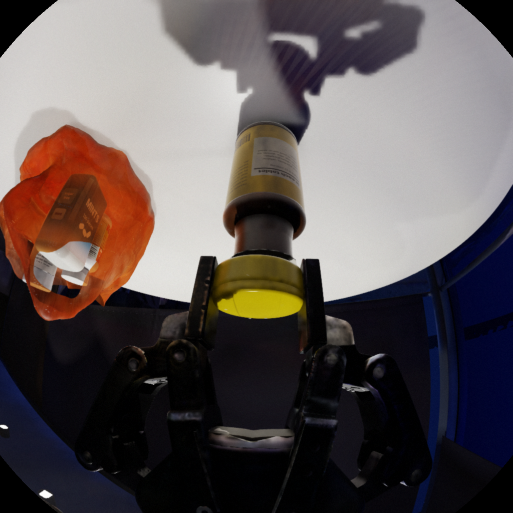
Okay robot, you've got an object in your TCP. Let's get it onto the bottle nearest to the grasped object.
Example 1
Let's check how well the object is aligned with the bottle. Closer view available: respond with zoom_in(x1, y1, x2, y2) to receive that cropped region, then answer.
zoom_in(160, 160, 320, 320)
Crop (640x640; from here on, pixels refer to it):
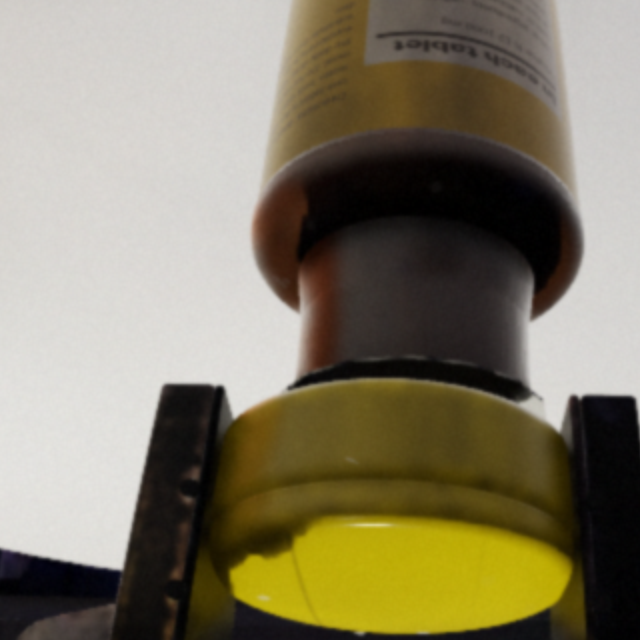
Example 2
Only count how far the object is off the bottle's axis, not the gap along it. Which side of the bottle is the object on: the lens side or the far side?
the lens side
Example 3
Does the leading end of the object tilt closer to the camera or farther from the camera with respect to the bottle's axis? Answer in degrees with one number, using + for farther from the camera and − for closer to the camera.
5
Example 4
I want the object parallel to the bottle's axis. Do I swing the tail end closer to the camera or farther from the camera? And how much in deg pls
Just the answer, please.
farther, 5°
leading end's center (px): (395, 468)
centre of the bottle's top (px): (411, 420)
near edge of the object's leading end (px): (396, 378)
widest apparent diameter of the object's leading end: 349 px
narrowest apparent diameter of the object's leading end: 152 px
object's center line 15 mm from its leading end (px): (390, 594)
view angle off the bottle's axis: 67°
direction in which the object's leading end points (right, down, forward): [0.04, -0.86, 0.51]
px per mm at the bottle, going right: 7.3
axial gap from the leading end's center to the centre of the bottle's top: 12.8 mm
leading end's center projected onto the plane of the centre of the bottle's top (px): (399, 367)
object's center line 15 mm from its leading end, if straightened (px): (390, 597)
